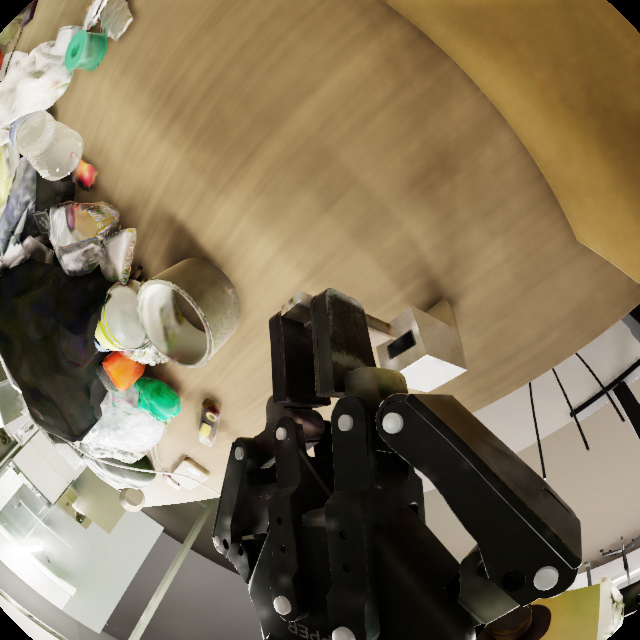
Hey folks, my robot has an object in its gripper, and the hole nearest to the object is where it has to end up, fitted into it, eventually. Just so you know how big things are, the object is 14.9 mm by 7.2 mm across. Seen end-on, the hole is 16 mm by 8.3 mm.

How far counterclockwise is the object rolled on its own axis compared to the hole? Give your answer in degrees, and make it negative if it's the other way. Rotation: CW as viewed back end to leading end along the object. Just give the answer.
-4

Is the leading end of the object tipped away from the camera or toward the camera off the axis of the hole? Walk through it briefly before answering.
If it were straight, the object would be seen about 47° from end-on
It's seen about 40° from end-on
Its back end leans 47 - 40 = 7° toward the camera, so its leading end points away from the camera
=> Away

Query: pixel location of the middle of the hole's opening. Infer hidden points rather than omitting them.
(400, 345)

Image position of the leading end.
(382, 338)

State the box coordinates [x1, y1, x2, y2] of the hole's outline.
[388, 331, 414, 357]

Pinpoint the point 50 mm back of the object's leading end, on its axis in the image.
(297, 306)

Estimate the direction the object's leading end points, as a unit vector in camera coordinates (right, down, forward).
[0.75, 0.27, 0.60]

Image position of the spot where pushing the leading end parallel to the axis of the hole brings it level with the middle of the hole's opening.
(400, 345)
